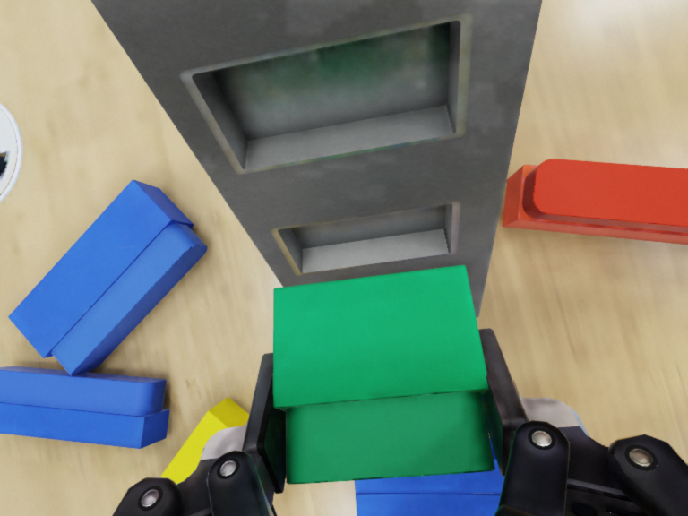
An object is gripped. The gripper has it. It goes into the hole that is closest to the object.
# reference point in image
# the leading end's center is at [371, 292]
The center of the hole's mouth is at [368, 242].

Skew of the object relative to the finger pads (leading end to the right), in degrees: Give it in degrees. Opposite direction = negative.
1
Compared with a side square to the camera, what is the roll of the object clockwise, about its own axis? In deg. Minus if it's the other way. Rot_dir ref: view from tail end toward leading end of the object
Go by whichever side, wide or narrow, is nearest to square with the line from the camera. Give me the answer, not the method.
-4
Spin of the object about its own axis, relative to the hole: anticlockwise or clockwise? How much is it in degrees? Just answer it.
Clockwise, 1 deg
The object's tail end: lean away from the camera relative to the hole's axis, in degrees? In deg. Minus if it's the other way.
6
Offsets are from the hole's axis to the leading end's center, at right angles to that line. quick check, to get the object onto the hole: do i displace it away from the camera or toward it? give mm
away from the camera, 12.3 mm
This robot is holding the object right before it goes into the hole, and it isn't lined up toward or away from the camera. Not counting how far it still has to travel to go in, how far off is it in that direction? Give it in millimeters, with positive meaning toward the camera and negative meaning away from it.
+12.3 mm
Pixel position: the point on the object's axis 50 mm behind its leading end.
[386, 446]
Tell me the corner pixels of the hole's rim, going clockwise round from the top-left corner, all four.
[276, 229], [452, 203], [450, 253], [301, 273]
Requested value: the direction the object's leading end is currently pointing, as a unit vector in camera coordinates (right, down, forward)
[-0.06, -0.90, 0.42]
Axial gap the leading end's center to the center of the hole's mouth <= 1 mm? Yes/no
No
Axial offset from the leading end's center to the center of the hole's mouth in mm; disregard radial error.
29.5 mm
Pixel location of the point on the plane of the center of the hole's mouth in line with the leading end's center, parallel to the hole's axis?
[365, 225]
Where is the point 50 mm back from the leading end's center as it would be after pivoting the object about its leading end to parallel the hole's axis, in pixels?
[385, 444]
